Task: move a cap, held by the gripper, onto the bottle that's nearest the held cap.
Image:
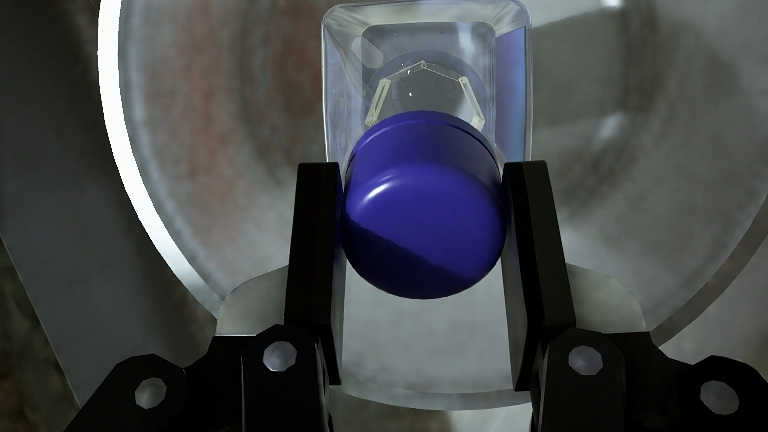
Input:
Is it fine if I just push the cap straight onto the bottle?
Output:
Not yet. Tilt the cap's tail end 23° toward the top of the picture, pivoting on its leading end. Shift the cap 10.9 mm toward the top of the picture. Then guide it straight on.

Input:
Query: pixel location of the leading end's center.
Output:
[422, 179]

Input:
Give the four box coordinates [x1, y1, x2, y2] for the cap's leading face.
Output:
[346, 110, 499, 240]

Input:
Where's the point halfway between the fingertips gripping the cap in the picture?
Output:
[421, 195]

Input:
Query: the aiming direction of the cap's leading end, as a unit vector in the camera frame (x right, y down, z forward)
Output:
[0.04, -0.57, 0.82]

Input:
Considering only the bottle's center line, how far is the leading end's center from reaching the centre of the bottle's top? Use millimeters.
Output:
Hard to tell when looking along the axis: probably 5 to 22 mm. A look from the side would help.

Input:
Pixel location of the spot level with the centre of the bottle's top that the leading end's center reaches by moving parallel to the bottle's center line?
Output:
[423, 171]

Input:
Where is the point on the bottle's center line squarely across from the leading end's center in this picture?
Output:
[423, 126]
